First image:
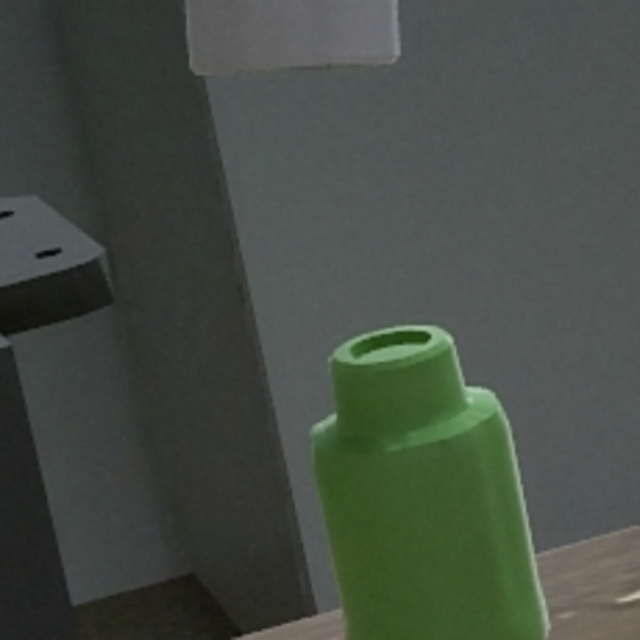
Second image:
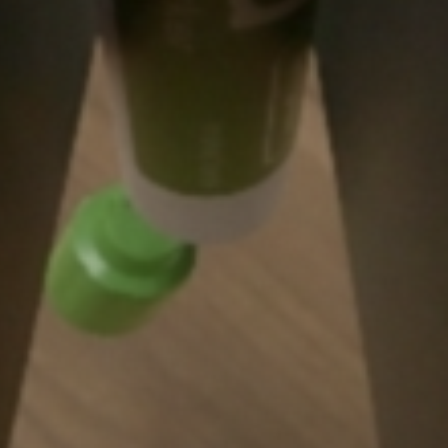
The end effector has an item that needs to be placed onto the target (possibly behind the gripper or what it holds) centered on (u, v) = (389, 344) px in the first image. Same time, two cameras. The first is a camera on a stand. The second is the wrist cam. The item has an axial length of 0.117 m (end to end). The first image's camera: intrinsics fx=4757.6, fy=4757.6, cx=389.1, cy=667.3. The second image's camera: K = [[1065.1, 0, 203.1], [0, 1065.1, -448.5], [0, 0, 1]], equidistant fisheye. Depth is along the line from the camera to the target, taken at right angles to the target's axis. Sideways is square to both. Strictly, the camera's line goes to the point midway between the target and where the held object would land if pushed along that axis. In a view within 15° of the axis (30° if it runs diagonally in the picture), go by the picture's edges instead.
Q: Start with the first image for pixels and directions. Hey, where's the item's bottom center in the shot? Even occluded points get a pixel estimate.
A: (295,68)
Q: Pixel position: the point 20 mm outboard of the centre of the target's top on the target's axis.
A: (342,112)
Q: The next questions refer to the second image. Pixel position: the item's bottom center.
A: (206,172)
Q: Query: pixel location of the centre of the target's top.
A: (148,221)
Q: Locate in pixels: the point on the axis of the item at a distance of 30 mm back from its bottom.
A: (206,29)
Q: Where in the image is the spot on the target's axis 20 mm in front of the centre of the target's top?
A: (191,160)
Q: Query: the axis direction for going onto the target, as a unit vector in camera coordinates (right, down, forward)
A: [-0.27, 0.81, 0.52]
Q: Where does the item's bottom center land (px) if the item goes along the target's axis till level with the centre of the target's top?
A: (152,245)
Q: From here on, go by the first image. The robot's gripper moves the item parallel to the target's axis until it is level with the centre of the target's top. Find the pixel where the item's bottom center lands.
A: (352,347)
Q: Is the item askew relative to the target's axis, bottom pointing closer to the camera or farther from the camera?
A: closer
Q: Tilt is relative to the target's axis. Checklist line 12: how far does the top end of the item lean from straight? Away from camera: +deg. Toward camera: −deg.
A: 14°
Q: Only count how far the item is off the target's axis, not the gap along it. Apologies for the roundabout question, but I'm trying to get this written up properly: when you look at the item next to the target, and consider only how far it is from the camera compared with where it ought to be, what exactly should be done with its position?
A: Move it closer to the camera
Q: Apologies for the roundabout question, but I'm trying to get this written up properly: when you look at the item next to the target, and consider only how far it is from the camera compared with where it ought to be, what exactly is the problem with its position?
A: It's too far from the camera
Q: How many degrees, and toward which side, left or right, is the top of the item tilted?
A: 8 degrees, right
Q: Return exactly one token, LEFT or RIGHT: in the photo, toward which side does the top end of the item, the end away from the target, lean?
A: RIGHT
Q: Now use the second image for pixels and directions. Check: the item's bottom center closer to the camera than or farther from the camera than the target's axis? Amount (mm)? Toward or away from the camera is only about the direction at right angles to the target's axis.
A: closer, 2.5 mm
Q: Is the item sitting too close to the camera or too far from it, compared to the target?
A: Too close
